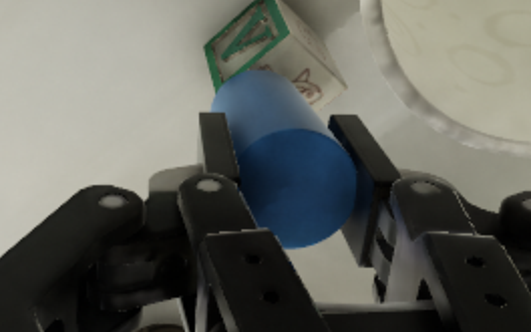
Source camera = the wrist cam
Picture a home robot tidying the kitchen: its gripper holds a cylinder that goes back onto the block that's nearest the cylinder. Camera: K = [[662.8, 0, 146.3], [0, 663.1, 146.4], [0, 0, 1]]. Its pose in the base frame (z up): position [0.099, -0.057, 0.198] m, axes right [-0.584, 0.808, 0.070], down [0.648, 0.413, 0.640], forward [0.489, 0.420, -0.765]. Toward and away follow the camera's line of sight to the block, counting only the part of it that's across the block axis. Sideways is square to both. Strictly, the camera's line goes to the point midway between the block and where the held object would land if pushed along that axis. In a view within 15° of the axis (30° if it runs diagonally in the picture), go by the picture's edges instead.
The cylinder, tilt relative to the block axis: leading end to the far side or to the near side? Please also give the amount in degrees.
21° to the far side
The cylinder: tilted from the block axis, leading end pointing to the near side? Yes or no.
no
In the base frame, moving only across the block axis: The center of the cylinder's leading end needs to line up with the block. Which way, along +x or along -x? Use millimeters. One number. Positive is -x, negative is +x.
+8
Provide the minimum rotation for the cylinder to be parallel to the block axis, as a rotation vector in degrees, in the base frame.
[-16, 14, 0]
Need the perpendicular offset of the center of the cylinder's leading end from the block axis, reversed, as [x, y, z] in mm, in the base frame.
[-8.1, 5.6, 0.0]
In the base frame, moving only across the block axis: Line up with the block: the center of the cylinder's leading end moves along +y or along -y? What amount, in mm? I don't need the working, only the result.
6 mm +y
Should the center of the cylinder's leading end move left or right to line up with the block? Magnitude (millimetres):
10 mm right
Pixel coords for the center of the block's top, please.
(282, 91)
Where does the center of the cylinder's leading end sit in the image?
(256, 115)
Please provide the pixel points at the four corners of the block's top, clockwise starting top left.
(215, 95), (290, 32), (349, 88), (275, 144)
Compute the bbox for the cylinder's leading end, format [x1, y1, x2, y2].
[209, 69, 304, 159]
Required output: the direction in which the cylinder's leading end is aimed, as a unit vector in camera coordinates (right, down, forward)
[0.02, -0.32, 0.95]
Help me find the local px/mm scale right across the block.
3.3
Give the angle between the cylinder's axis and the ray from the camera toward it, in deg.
18
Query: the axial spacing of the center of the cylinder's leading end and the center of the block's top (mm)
7
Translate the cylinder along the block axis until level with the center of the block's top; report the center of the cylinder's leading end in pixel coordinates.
(252, 101)
